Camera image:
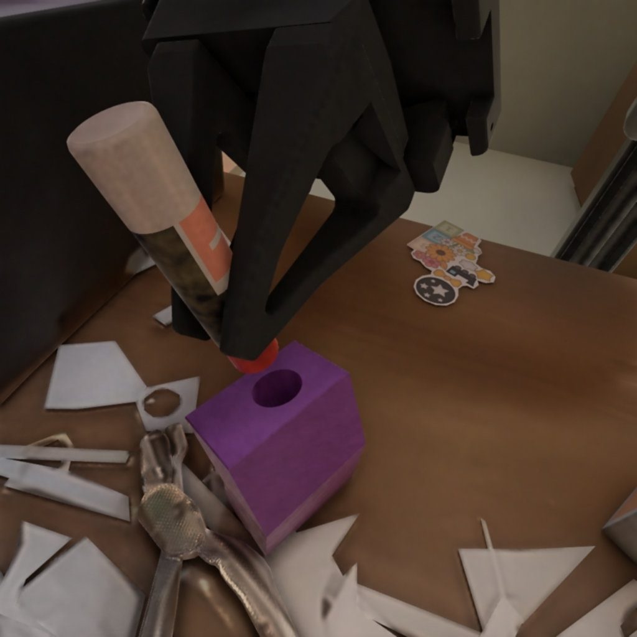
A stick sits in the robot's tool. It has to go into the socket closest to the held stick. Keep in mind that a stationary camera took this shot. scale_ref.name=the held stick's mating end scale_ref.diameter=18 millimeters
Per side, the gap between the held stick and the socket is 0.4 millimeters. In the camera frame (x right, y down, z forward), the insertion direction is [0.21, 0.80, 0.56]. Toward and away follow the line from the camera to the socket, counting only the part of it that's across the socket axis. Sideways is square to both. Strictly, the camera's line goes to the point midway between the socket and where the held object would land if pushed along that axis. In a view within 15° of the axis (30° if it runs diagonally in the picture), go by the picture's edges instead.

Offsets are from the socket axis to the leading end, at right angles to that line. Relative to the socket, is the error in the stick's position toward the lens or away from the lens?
Away from the lens

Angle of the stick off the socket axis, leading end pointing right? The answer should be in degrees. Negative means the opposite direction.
7

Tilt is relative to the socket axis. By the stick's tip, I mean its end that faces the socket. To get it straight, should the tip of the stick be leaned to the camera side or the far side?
Lean it 14° to the camera side.

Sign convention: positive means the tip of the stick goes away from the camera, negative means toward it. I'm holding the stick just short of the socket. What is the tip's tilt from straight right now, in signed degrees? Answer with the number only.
14

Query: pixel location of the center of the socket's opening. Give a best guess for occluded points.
(276,387)

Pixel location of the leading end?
(256,354)

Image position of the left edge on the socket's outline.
(252,397)

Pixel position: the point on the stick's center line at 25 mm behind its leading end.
(227,308)

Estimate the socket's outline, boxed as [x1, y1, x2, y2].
[251, 369, 302, 407]

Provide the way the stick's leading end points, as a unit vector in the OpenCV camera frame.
[0.23, 0.61, 0.76]

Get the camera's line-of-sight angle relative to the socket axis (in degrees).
49

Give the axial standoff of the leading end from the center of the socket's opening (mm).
13.9

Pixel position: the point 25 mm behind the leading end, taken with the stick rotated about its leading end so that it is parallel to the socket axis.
(232,294)

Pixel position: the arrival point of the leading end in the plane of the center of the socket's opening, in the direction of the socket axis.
(267,382)
